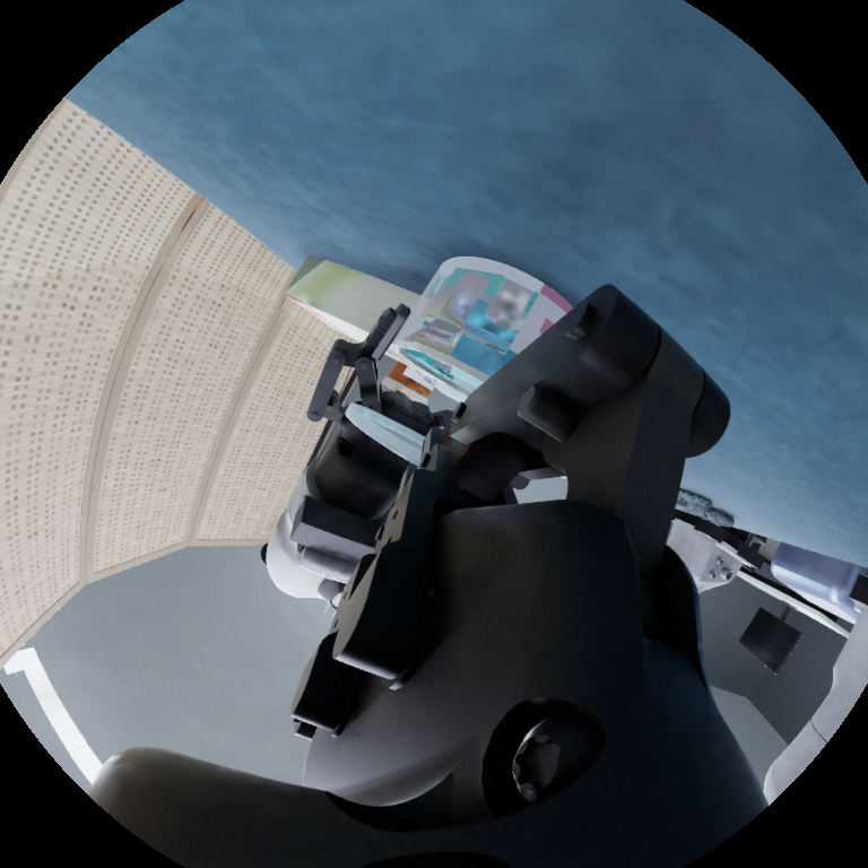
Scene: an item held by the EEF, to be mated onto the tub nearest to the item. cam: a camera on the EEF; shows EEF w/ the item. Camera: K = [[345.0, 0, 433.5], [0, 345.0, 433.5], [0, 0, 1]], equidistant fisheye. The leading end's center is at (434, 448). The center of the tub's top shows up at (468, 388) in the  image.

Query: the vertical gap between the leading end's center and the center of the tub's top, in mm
37.8

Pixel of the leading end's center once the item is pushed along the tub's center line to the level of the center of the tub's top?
(468, 386)

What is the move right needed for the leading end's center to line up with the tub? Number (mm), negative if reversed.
+0.6

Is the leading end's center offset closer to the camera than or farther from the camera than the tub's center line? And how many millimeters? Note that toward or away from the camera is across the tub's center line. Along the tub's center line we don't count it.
Hard to tell from this view: somewhere between 14.0 mm closer and 9.0 mm farther. I'd look again from closer, or from another side.
